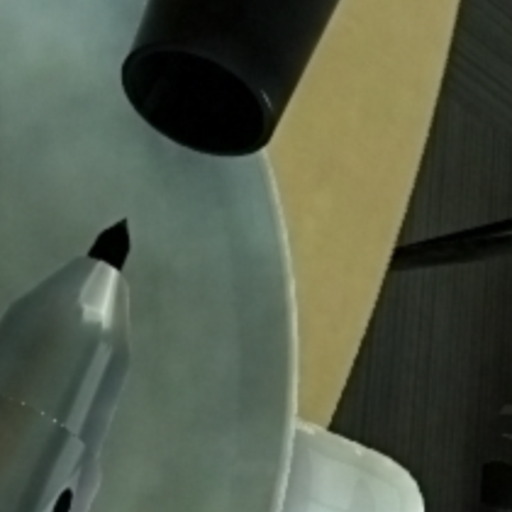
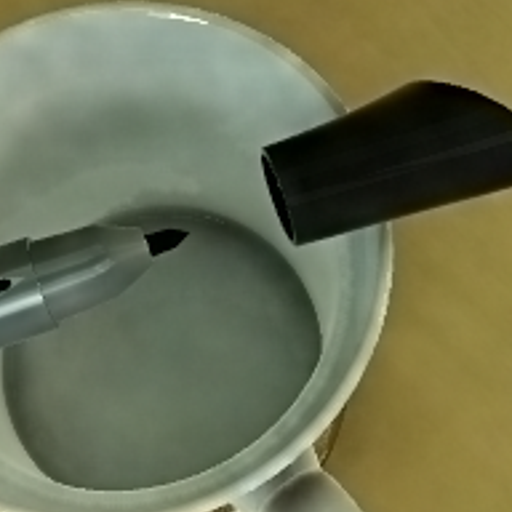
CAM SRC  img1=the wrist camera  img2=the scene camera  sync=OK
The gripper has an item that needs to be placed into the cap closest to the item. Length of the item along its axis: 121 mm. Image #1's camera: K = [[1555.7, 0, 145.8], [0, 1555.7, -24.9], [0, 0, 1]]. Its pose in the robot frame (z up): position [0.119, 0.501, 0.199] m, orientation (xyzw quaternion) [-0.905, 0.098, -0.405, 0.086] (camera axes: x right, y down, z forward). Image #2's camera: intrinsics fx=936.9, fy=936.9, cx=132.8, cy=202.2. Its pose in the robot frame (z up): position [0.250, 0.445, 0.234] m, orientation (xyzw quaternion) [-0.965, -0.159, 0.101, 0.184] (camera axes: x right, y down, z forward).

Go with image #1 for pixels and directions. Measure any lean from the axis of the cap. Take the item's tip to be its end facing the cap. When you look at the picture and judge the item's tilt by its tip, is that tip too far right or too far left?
The tip is too far left.
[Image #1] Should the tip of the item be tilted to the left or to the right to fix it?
The tip should be tilted to the right.
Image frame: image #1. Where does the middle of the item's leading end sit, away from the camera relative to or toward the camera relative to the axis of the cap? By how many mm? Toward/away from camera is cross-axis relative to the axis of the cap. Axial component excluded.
2 mm away
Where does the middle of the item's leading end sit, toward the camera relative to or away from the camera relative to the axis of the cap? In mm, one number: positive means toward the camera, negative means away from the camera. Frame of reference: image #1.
-2
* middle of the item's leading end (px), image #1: (126, 216)
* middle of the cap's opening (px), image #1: (196, 101)
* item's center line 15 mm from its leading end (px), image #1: (61, 352)
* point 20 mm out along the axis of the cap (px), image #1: (113, 262)
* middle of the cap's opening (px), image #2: (278, 197)
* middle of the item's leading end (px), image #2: (190, 231)
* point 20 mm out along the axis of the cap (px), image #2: (153, 237)
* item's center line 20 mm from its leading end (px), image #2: (68, 273)
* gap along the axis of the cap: 14 mm
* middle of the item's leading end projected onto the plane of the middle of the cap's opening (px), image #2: (278, 203)
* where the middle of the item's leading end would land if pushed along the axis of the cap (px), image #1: (184, 106)
